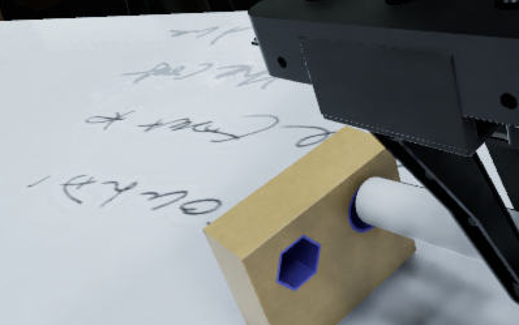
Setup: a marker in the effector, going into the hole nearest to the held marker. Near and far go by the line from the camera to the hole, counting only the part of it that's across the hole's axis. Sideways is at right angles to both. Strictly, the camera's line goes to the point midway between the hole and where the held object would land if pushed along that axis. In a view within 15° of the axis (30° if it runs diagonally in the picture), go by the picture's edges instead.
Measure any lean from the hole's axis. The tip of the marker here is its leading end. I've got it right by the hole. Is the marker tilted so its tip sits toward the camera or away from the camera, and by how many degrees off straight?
Tip away from the camera, 3°
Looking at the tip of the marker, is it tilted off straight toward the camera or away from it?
Away
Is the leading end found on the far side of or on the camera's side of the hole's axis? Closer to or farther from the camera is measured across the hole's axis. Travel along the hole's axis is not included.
Camera's side
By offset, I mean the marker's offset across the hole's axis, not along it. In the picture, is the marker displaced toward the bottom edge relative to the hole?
No
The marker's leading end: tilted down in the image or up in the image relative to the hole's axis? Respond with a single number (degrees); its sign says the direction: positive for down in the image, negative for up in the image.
+7
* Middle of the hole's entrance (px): [369, 204]
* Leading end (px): [369, 199]
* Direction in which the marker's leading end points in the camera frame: [-0.60, -0.11, 0.79]
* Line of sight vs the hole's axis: 52 deg
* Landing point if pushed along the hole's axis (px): [364, 197]
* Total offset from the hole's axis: 4.6 mm
